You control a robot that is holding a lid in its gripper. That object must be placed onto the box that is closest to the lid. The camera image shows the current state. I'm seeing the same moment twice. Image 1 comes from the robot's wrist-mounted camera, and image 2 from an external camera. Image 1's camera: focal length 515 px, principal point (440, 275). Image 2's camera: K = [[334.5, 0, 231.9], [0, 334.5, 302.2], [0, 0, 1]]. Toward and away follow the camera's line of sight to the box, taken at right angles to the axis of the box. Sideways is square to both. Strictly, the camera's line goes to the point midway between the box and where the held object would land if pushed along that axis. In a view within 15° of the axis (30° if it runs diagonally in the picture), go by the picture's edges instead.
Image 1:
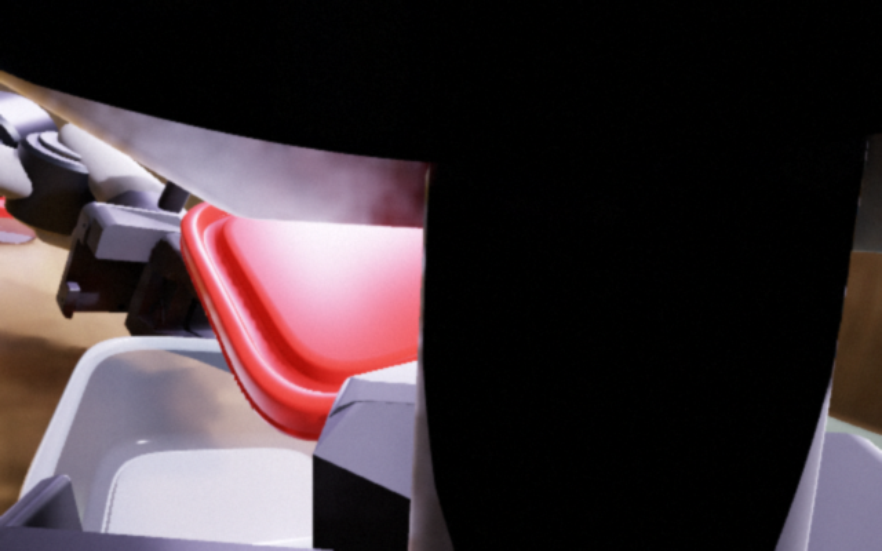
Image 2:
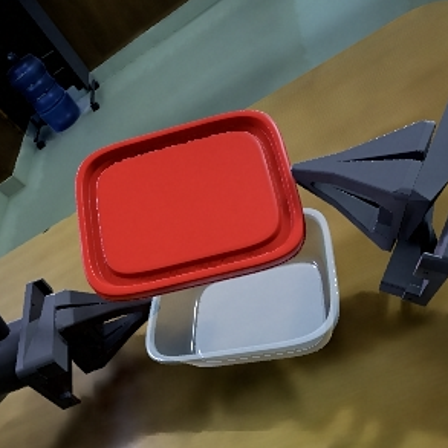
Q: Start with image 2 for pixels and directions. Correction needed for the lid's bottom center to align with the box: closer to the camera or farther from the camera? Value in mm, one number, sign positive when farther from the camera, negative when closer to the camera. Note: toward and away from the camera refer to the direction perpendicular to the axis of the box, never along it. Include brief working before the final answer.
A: Image 2: bottom at (184, 205), box at (232, 282)
Image 1: bottom at (364, 268), box at (257, 407)
Let g be the gap along the axis, d the offset away from image 2's camera, and s the offset to the right in image 2
s ≈ 6.6 mm
In image 2 it looks 62.6 mm out along the axis: 0.67 g + 0.74 d - 0.01 s = 62.6
In image 1 it looks 30.5 mm across the axis (right is positive): 0.72 d + 0.7 s = 30.5
Solving: g = 53.8 mm, d = 35.9 mm
Final answer: -35.9
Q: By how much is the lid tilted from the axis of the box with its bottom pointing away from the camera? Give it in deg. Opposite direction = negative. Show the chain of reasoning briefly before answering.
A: Bottom at (184, 205)
10 mm back along its center line: (180, 198)
If it were straight, that would be at (176, 195)
The difference has a component of 3.4 px closer to the camera
At about 0.81 px/mm, that's 3.4 / 0.81 = 4.2 mm
Its upper end leans asin(4.2 / 10) = 25° that way, so its bottom points farther from the camera
Final answer: 25
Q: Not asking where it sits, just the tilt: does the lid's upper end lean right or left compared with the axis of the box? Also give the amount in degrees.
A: 5° right
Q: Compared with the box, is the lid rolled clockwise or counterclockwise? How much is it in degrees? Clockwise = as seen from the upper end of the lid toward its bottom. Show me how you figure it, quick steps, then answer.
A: Across its bottom, its midline runs from (80, 232) to (294, 178)
Matched to the box, that would run from (80, 216) to (297, 194)
So it's rolled about 9° counterclockwise
Final answer: 9° counterclockwise
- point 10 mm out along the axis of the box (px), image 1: (262, 381)
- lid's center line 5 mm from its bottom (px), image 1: (364, 257)
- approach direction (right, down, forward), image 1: [-0.22, 0.97, 0.13]
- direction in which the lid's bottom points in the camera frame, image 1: [-0.06, 0.85, 0.52]
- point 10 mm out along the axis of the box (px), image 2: (226, 275)
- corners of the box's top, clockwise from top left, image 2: (162, 246), (325, 197), (345, 340), (137, 367)
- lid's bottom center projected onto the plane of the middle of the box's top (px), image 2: (218, 251)
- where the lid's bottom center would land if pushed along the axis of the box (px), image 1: (338, 393)
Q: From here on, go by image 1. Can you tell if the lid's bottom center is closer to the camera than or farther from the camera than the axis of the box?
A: farther
